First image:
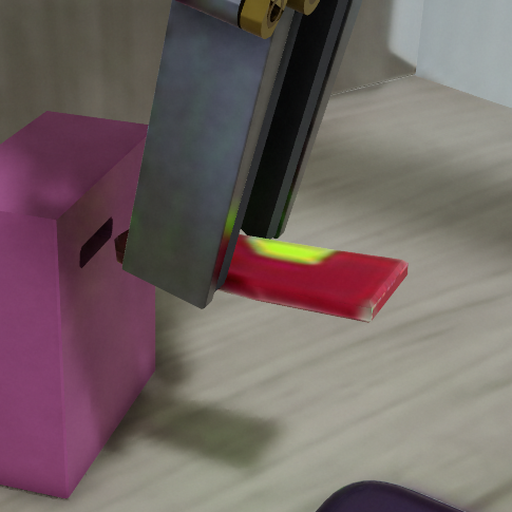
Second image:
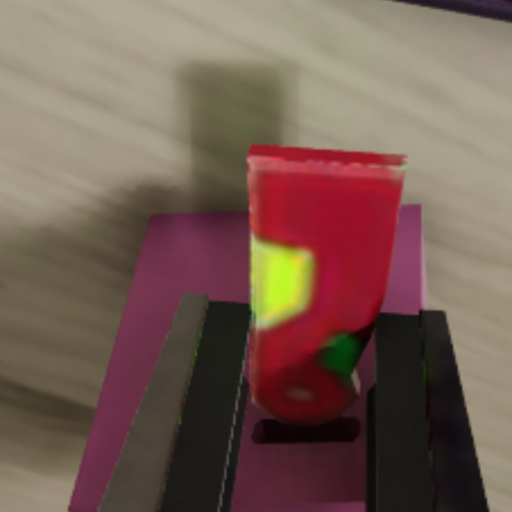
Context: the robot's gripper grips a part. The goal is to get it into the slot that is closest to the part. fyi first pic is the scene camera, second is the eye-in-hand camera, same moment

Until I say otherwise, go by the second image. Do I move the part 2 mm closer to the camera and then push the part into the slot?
Not yet. That move goes the wrong way. Tilt the part's tail end 8.7° left and 6.2° farther from the camera, pivoting on its leading end. Twist it 2.3° clockwise, as seen from its tail end. Shift the part 2 mm farther from the camera. Then slide it straight in.
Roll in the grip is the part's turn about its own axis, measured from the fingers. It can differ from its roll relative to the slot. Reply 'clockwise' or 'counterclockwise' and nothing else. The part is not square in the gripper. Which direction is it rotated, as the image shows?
counterclockwise
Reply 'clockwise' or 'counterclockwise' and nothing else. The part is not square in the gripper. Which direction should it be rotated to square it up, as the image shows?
clockwise
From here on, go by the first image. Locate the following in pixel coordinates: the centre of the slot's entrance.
(96,241)
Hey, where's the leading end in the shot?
(120,240)
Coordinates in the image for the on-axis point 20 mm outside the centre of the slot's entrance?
(171,254)
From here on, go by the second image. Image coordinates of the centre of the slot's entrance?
(306,430)
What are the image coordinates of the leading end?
(301,417)
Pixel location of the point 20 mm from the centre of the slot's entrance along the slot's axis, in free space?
(293,366)
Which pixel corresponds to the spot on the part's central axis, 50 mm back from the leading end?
(316,250)
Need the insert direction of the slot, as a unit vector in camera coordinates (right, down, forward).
[0.08, 0.78, 0.62]
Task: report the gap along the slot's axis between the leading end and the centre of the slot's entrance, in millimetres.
6 mm
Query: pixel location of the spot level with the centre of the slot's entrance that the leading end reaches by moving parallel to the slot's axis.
(305,437)
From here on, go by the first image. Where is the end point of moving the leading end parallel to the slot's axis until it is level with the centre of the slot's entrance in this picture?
(96,236)
